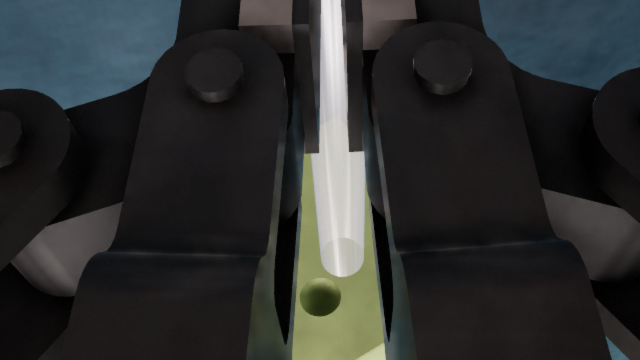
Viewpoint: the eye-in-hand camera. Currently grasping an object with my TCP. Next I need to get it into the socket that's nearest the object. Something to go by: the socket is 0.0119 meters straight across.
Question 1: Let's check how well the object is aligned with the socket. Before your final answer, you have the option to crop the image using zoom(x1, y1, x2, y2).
zoom(280, 160, 470, 350)
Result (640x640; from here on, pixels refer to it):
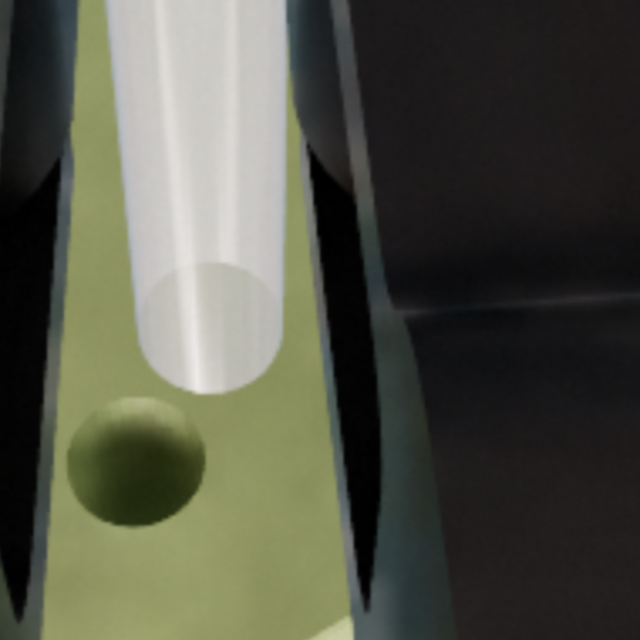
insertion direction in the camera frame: [0.10, 0.52, 0.85]
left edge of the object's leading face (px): (138, 340)
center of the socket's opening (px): (135, 461)
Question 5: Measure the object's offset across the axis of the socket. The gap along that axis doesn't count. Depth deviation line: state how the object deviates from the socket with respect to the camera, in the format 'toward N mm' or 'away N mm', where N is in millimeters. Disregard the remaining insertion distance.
toward 2.1 mm
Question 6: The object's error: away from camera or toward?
Toward the camera.
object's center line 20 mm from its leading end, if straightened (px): (188, 200)
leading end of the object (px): (210, 326)
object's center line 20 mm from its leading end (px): (205, 201)
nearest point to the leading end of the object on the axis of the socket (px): (101, 324)
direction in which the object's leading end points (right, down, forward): [0.04, 0.52, 0.85]
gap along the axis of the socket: 26.7 mm
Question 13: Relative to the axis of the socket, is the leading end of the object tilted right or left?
left
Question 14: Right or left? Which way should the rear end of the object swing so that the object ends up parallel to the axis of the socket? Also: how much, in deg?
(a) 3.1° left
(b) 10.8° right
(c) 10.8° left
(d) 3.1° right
a
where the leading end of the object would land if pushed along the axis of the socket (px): (233, 464)
